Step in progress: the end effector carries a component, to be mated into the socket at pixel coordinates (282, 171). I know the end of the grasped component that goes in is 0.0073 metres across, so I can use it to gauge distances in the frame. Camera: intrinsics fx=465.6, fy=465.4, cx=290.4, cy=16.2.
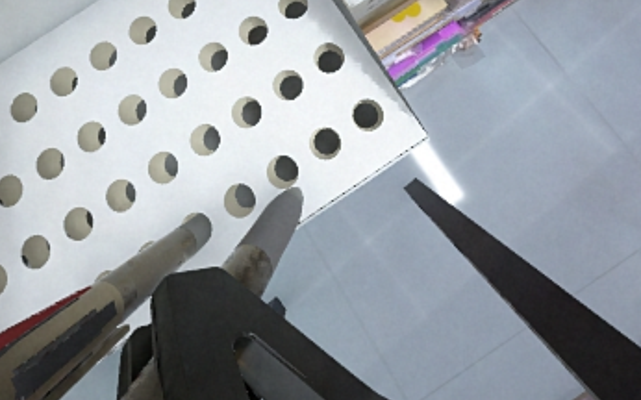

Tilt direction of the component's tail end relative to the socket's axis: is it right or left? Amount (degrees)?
left, 8 degrees
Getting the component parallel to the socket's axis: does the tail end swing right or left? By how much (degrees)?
right, 8 degrees
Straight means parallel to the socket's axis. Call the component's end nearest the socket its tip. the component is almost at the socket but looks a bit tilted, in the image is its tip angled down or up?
its tip is angled up.
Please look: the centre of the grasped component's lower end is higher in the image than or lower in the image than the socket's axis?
lower
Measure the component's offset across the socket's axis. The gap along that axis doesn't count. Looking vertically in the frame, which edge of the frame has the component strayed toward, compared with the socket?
The bottom edge
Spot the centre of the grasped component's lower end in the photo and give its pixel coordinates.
(298, 190)
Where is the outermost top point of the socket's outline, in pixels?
(282, 154)
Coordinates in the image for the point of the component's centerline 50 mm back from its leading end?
(250, 267)
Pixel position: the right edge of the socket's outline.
(298, 172)
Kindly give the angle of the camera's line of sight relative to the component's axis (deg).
24 degrees
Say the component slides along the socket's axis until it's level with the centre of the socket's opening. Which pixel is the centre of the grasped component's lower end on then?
(300, 185)
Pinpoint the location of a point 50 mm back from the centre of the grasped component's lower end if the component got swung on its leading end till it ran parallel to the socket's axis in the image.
(278, 220)
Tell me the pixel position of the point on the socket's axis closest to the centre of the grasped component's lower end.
(278, 175)
